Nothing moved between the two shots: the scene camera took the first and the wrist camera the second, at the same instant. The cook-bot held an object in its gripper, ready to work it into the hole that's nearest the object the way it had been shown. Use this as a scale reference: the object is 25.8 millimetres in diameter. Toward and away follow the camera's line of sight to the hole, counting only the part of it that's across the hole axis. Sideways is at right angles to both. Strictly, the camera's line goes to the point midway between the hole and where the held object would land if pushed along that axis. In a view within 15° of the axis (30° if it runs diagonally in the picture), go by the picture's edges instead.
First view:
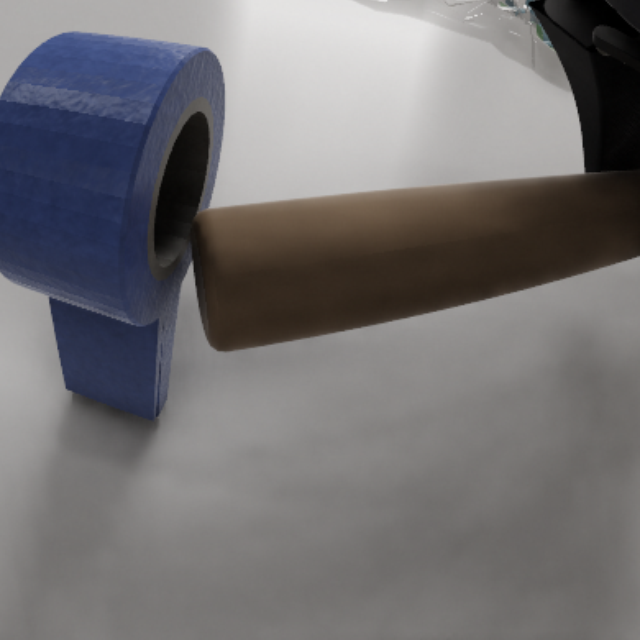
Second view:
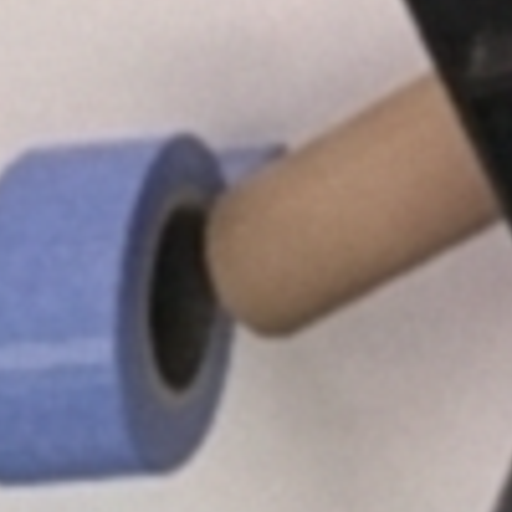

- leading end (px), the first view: (198, 282)
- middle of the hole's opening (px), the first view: (184, 189)
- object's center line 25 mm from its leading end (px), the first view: (330, 264)
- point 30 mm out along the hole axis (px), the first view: (359, 233)
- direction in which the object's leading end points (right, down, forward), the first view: [-0.98, 0.13, -0.15]
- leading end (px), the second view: (252, 265)
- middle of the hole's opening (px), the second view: (184, 293)
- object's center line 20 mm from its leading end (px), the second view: (345, 212)
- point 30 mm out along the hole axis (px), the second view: (373, 277)
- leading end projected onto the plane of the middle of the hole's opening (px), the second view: (221, 267)
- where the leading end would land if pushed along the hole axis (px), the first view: (170, 275)
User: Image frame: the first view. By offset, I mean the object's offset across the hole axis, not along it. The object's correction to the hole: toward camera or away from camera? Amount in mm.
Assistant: Toward camera, 5.7 mm.
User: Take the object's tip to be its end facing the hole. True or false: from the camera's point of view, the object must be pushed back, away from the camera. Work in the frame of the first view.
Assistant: False
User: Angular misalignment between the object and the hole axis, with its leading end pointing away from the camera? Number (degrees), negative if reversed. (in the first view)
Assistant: -17
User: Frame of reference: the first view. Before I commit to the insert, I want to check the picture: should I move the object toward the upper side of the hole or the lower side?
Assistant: Move it toward the upper side in the picture.
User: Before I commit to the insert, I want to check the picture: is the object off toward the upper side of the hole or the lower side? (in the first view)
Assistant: It's off toward the lower side in the picture.
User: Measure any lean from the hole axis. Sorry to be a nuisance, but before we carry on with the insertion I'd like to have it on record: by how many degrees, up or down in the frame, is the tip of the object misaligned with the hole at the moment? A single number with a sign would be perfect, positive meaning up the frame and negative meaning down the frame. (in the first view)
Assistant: -22°
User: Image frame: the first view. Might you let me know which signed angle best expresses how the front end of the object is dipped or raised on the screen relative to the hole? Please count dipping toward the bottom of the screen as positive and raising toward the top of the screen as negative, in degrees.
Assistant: +22°
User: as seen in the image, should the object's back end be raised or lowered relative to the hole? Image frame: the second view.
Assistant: it should be lowered.
